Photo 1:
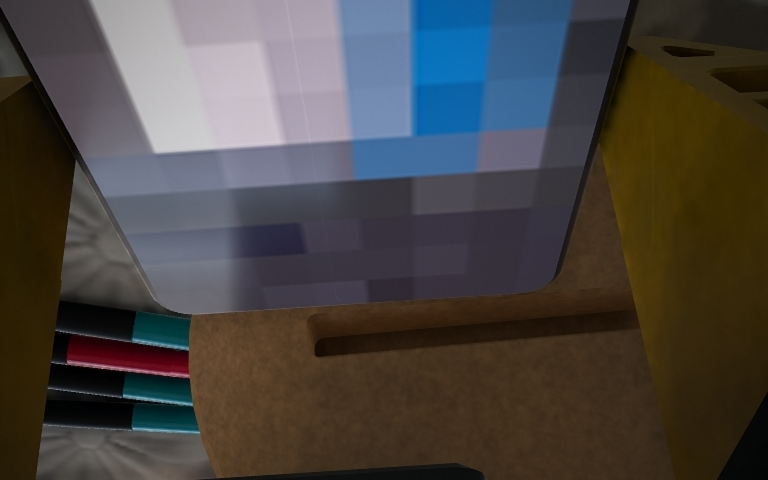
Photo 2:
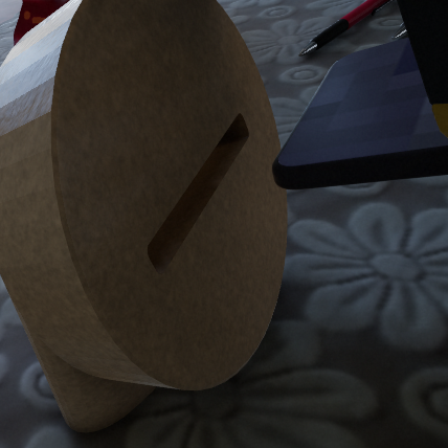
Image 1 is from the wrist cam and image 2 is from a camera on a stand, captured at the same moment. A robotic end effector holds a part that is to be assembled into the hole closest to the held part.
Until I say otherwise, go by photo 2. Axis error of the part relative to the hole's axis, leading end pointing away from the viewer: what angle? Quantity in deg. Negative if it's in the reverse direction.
-1

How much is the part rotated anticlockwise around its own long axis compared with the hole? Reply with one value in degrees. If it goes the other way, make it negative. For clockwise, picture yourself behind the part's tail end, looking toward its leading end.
-1

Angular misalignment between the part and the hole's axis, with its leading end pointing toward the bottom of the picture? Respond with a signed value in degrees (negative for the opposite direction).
-6

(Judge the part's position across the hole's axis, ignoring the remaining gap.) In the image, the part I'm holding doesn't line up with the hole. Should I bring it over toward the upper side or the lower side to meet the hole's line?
lower

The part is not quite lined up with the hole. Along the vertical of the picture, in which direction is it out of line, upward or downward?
Upward

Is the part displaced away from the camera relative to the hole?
Yes

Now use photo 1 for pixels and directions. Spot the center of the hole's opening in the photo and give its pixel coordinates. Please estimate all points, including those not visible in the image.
(487, 319)

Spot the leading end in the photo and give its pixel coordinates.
(358, 292)

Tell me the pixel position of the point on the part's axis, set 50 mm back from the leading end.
(338, 126)

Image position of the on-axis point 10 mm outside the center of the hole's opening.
(491, 302)

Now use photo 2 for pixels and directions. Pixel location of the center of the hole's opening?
(205, 184)

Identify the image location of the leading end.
(304, 117)

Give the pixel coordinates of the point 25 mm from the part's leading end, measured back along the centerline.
(404, 97)

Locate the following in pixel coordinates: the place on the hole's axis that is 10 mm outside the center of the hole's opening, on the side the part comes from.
(234, 177)

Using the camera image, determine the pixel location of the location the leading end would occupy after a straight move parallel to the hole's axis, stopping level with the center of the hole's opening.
(232, 139)

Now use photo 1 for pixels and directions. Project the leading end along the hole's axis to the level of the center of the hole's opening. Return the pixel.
(365, 334)
